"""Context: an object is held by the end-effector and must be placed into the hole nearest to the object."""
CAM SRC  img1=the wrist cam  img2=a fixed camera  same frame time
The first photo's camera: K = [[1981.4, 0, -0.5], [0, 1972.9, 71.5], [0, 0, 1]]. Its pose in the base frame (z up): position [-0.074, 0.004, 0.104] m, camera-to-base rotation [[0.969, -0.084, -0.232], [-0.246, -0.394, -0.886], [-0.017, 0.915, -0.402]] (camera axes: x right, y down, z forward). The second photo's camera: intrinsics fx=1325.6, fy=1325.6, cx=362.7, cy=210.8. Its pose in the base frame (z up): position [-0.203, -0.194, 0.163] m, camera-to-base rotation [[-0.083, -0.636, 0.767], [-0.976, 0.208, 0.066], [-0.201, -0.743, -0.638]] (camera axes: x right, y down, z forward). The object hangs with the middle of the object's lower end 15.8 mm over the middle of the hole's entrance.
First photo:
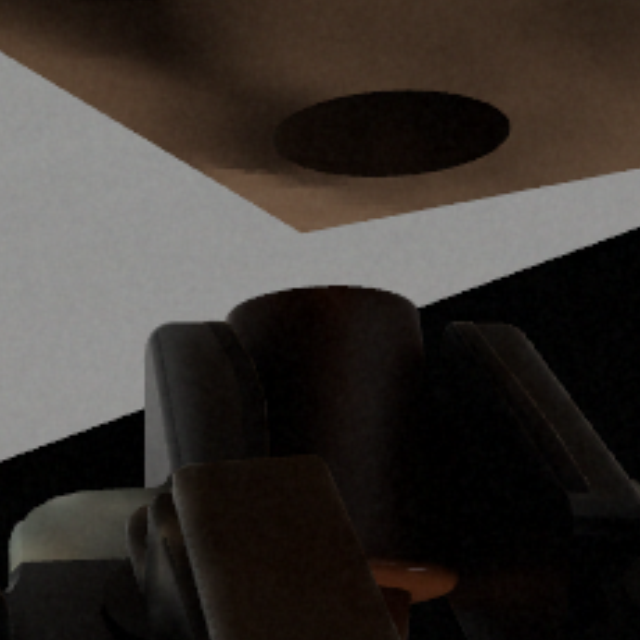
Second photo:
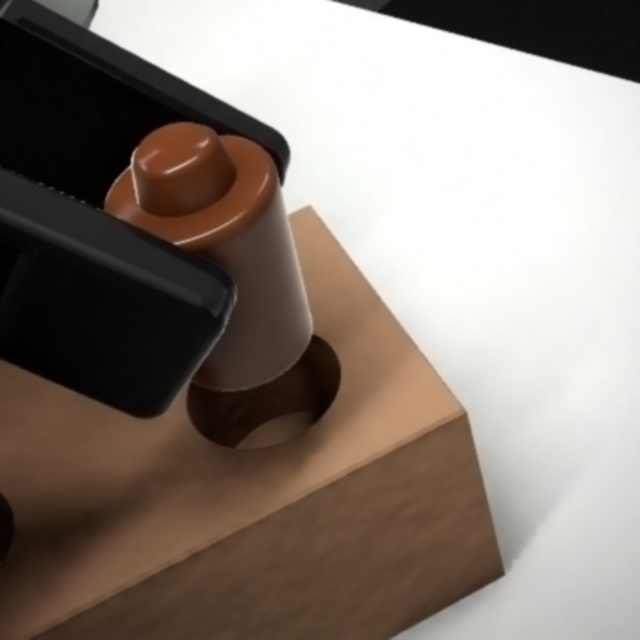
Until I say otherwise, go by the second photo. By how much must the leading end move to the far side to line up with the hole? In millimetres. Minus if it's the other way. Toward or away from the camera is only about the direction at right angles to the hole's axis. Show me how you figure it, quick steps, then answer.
The second photo: leading end at [245, 340], hole at [263, 385]
The first photo: leading end at [320, 314], hole at [390, 135]
Let g be the gap along the axis, d the offset away from the second photo's camera, and s the offset to the right in the second photo
s ≈ -0.1 mm
In the second photo it looks 5.9 mm out along the axis: 0.7 g + 0.71 d = 5.9
In the first photo it looks 15.4 mm out along the axis: 0.93 g - 0.1 d + 0.35 s = 15.4
Solving: g = 15.8 mm, d = -7.3 mm
So: 7.3

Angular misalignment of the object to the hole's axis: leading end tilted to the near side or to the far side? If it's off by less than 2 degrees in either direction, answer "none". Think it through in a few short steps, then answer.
If it were straight, the object would be seen about 47° from end-on
It's seen about 48° from end-on
Its tail end leans 48 - 47 = 1° to the far side, so its leading end points to the near side
So: none
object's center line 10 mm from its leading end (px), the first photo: [329, 425]
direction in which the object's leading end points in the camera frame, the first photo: [-0.01, -0.91, 0.41]
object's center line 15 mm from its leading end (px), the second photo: [210, 248]
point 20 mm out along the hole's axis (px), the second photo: [222, 278]
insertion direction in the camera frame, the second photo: [0.20, 0.74, 0.64]
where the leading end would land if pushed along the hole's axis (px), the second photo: [276, 424]
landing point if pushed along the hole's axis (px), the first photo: [312, 148]
